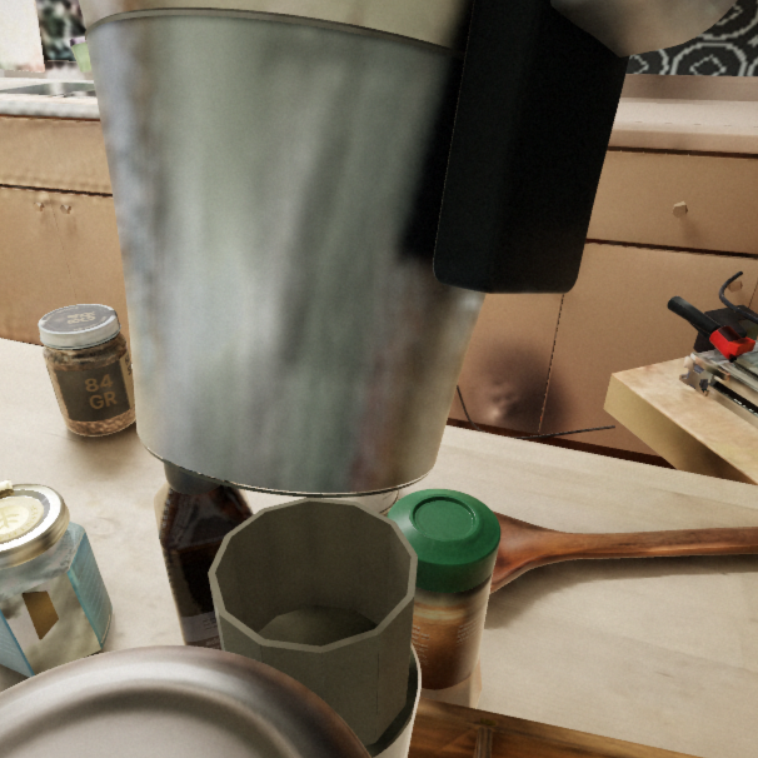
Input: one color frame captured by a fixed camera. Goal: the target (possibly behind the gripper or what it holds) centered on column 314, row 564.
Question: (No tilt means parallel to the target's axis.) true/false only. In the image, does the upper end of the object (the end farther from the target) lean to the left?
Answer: false
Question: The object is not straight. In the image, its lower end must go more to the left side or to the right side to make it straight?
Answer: right
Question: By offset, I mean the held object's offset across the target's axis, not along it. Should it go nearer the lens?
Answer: No
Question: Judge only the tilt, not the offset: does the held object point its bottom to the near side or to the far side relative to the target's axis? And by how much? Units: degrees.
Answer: Near side, 16°
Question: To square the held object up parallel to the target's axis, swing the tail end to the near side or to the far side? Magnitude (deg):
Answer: Near side, 16°
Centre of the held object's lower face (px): (290, 438)
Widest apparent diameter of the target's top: 208 px
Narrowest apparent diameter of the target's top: 153 px
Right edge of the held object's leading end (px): (432, 451)
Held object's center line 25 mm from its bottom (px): (306, 285)
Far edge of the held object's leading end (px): (284, 399)
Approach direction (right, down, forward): [0.00, 0.83, 0.56]
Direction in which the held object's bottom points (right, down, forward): [-0.13, 0.95, 0.29]
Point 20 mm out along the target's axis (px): (310, 489)
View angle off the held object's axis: 72°
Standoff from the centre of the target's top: 36.1 mm
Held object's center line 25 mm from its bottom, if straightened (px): (280, 295)
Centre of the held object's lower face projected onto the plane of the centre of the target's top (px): (300, 588)
